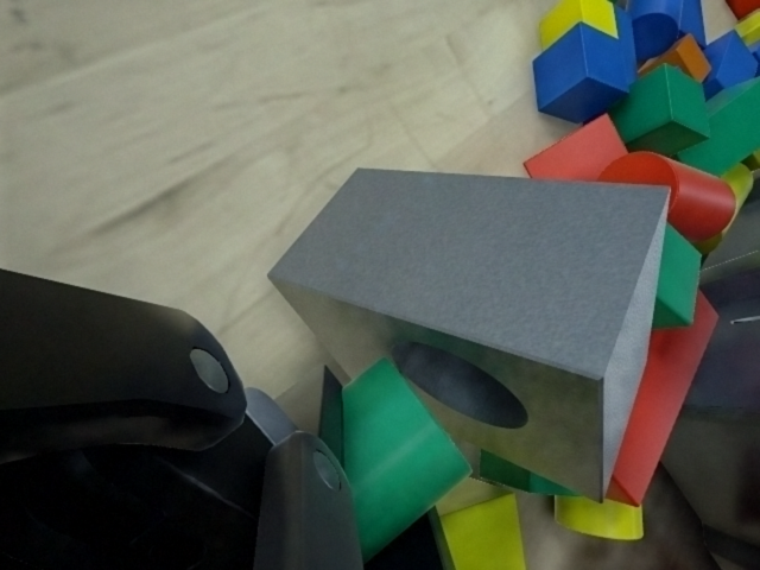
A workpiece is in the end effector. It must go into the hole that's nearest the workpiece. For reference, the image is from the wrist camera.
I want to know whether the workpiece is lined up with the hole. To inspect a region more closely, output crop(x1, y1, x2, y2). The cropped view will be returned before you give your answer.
crop(300, 280, 570, 550)
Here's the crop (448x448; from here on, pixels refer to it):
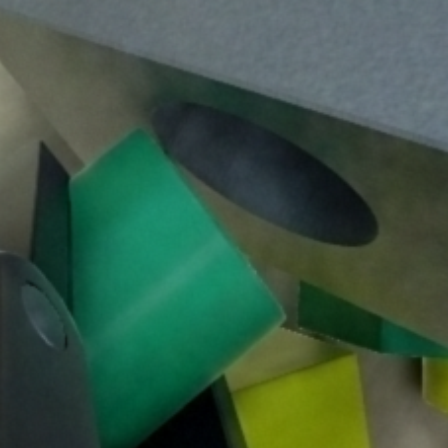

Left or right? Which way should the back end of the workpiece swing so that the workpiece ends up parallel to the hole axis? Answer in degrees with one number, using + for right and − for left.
22

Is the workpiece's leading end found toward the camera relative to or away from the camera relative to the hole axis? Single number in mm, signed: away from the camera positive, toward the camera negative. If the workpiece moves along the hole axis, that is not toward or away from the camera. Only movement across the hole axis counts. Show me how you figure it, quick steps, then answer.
Leading end at x=210, y=217, hole at x=256, y=176
Gap along the axis ≈ 7.0 mm
Pushed straight in, it lands at x=234, y=171
Its miss has a component of 6.8 px away from the camera
Scale that way ≈ 2.43 px/mm
Offset = 6.8 / 2.43 = 2.8 mm
So: 2.8

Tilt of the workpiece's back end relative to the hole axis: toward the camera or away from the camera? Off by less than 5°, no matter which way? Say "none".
Away
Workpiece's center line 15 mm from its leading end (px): x=118, y=291
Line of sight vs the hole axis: 71°
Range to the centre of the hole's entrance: 9.7 cm
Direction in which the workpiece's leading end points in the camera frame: [0.79, -0.60, 0.11]
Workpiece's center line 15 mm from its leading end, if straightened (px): x=152, y=325
